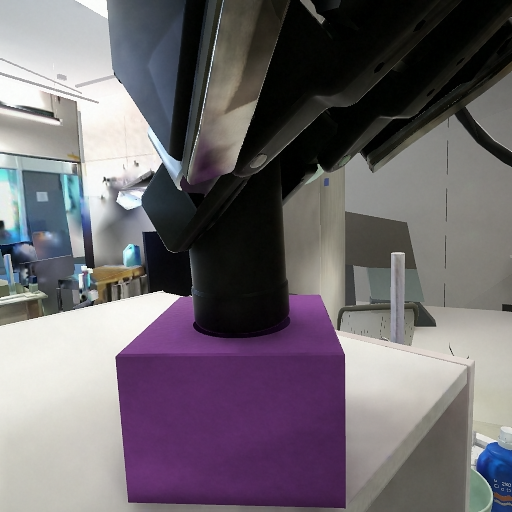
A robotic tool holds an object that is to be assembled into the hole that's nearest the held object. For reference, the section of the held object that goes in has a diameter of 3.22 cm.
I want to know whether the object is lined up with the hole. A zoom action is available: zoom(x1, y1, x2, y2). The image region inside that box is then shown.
zoom(140, 140, 370, 370)
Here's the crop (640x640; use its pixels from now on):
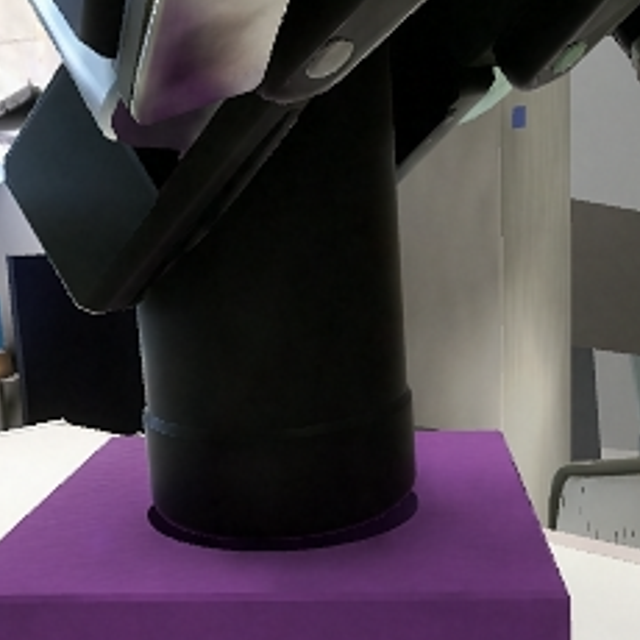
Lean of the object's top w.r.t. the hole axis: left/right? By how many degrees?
left, 2°
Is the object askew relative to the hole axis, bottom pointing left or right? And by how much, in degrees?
right, 2°
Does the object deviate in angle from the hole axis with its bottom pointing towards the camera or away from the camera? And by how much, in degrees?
away, 3°
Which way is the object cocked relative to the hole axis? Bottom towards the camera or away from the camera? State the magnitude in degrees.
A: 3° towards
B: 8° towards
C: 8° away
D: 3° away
D
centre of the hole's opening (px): (283, 504)
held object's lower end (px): (285, 496)
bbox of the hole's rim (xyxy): [147, 467, 418, 552]
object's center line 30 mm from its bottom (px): (266, 249)
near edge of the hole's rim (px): (285, 551)
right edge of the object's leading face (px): (415, 485)
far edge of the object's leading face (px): (283, 456)
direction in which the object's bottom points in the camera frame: [0.07, 0.98, 0.18]
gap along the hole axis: 1.0 mm
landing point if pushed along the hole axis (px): (286, 504)
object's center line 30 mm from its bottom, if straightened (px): (275, 248)
